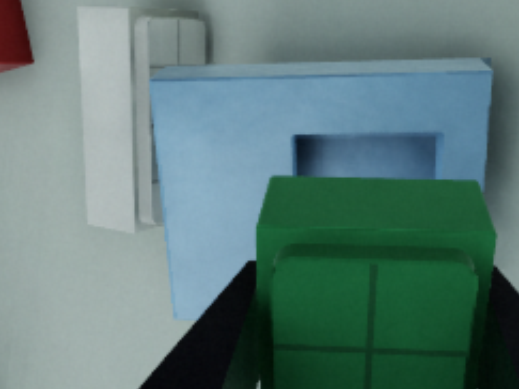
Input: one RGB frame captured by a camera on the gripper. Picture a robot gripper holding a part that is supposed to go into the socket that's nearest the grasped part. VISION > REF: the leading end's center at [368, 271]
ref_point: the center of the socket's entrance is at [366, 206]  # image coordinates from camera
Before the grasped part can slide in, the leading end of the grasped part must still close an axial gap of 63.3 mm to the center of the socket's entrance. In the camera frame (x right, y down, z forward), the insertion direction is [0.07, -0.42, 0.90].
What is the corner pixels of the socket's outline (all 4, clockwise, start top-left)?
[291, 134], [444, 131], [436, 273], [295, 274]

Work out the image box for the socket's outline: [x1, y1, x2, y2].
[291, 131, 444, 274]

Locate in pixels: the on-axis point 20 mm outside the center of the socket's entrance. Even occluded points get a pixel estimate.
[368, 235]

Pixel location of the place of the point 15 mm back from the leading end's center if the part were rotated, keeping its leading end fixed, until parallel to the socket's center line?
[371, 311]

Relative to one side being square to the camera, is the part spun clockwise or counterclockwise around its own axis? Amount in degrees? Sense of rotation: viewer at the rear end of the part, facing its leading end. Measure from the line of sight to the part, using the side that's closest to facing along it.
clockwise, 3°

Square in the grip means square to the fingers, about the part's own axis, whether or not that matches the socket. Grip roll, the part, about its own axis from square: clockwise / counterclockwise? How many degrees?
clockwise, 1°

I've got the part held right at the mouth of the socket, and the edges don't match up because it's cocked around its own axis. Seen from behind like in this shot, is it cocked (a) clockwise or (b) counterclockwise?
a

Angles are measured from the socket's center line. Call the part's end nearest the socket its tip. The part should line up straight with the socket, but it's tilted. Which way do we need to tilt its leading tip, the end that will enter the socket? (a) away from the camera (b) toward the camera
a

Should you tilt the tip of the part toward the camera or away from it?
away

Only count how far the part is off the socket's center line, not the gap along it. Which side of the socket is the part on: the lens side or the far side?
the lens side
